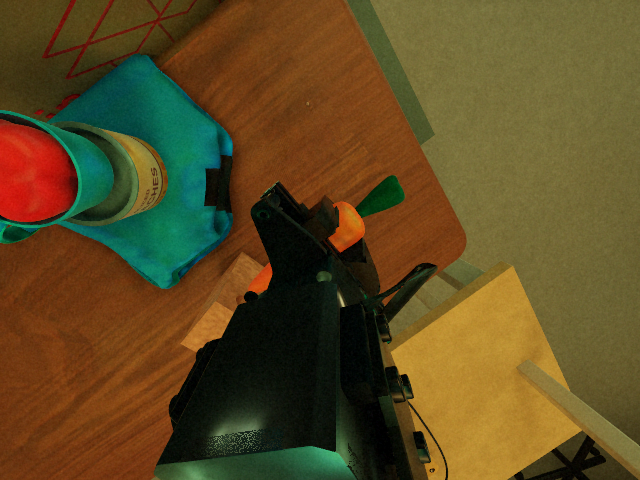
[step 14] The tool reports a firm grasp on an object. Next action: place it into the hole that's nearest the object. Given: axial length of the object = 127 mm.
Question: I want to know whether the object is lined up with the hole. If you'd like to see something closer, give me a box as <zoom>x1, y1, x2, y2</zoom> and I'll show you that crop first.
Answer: <zoom>190, 240, 290, 340</zoom>
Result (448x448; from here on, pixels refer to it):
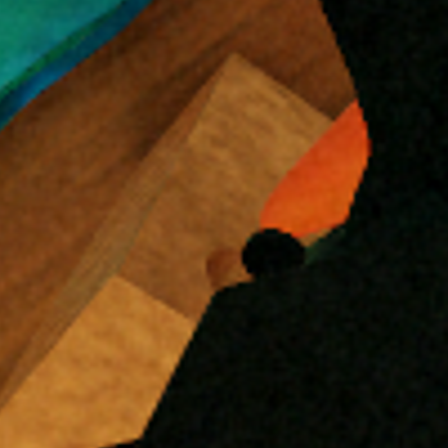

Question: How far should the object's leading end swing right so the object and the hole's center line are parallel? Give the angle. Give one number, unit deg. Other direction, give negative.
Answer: 13

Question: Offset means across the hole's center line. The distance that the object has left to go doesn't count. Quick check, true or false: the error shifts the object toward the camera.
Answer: False

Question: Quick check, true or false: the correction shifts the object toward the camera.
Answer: True
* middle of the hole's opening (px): (256, 290)
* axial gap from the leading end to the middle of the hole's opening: 8.0 mm
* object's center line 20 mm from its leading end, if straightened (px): (343, 138)
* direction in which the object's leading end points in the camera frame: [-0.80, 0.57, 0.20]
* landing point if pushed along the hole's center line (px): (235, 265)
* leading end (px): (266, 229)
